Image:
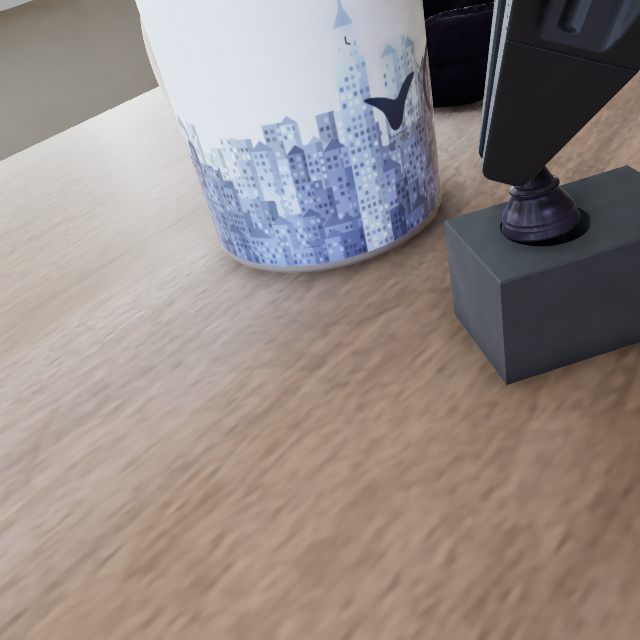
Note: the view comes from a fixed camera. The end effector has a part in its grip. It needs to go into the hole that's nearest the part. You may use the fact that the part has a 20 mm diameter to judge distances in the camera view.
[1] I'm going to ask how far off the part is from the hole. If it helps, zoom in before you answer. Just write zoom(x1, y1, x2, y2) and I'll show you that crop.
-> zoom(460, 160, 640, 340)
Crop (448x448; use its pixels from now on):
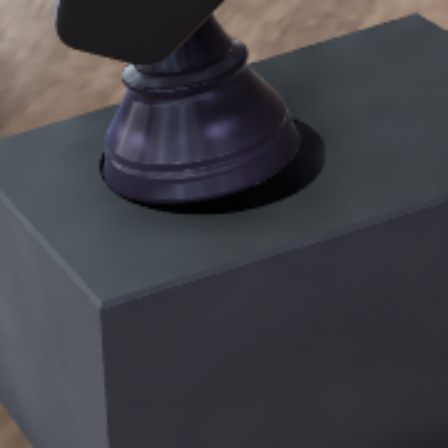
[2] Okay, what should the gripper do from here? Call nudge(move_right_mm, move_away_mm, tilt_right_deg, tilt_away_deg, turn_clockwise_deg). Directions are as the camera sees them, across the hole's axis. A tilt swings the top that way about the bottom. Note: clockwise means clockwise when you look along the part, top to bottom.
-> nudge(1.1, 2.2, 7, -3, 0)
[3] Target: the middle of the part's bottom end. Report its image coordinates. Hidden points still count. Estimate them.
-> [200, 157]
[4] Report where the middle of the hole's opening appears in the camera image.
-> [210, 158]
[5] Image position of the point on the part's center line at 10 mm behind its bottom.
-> [185, 72]
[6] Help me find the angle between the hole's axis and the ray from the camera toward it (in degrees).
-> 60.2
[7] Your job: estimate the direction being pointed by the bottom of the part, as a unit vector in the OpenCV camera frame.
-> [0.31, 0.82, 0.48]
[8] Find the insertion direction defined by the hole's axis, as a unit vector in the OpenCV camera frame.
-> [0.21, 0.79, 0.57]
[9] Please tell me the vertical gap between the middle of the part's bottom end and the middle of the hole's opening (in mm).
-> 1.3
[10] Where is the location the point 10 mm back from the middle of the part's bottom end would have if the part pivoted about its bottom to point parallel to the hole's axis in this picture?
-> [198, 72]
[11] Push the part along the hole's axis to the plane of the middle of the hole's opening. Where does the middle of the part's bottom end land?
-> [200, 168]
